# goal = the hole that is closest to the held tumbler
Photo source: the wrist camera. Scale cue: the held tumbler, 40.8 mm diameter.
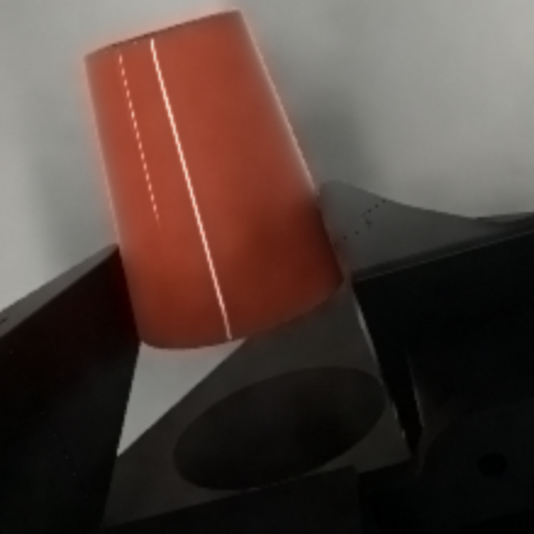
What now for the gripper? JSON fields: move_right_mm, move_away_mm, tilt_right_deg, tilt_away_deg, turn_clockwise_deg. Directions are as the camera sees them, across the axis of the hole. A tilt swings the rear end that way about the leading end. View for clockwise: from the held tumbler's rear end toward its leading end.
{"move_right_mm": -0.5, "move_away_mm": -2.4, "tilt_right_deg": -1, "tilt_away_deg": -1, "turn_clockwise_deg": 0}

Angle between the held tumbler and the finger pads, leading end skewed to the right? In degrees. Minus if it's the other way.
-1.1
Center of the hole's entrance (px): [278, 422]
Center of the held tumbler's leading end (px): [243, 300]
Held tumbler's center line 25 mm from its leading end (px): [204, 174]
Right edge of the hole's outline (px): [383, 385]
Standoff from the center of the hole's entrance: 23.7 mm
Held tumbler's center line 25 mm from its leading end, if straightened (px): [203, 175]
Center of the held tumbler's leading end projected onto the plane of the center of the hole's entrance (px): [279, 416]
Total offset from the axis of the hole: 2.4 mm
